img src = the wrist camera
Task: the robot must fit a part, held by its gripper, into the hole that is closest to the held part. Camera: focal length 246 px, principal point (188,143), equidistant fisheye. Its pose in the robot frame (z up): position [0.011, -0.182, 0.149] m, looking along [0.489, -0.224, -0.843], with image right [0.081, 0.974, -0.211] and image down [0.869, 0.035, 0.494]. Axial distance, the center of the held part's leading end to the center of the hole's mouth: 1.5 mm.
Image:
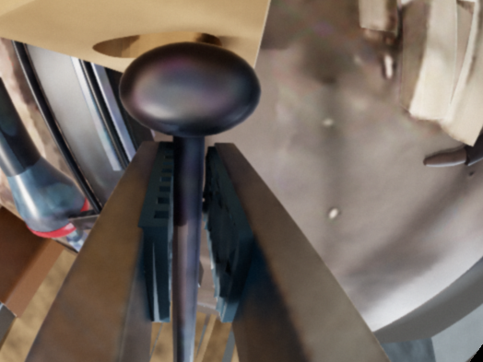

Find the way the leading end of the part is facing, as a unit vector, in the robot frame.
[-0.92, 0.02, -0.39]
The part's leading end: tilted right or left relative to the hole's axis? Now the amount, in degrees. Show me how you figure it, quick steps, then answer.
Leading end at (190,45)
50 mm back along its center line: (185,216)
If it were straight, that would be at (188,216)
The difference has a component of 2.9 px left
At about 3.32 px/mm, that's 2.9 / 3.32 = 0.9 mm
Its tail end leans asin(0.9 / 50) = 1° that way, so its leading end points right
So: Right, 1°
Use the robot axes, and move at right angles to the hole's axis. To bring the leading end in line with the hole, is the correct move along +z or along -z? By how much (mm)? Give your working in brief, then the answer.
Move right ≈ -10.1 mm, along [0.11, 0.96, -0.27]
Move farther from the camera ≈ 6.9 mm, along [0.38, -0.29, -0.88]
z: -10.1 × -0.27 + 6.9 × -0.88 = -3.3 mm
So: -z, 3.3 mm
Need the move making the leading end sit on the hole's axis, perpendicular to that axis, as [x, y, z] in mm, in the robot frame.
[1.5, -11.7, -3.4]
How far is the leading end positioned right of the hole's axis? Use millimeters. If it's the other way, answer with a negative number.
10.1
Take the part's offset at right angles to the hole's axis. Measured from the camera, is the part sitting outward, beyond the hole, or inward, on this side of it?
Inward
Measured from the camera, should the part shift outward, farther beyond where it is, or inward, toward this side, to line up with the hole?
Outward
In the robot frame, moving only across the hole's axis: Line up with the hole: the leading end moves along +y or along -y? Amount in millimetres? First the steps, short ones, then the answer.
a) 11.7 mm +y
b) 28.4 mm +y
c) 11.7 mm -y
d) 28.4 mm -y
Move right ≈ -10.1 mm, along [0.11, 0.96, -0.27]
Move farther from the camera ≈ 6.9 mm, along [0.38, -0.29, -0.88]
y: -10.1 × 0.96 + 6.9 × -0.29 = -11.7 mm
So: c
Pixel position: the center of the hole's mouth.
(156,46)
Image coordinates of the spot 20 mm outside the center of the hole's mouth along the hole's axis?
(155,110)
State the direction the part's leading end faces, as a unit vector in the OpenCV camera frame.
[0.03, -0.99, -0.12]
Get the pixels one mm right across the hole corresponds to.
3.2
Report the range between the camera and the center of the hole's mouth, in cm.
7.9 cm
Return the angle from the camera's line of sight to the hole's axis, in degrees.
74°
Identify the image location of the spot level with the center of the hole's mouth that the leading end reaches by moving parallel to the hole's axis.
(190,40)
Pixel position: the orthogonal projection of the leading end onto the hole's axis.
(156,51)
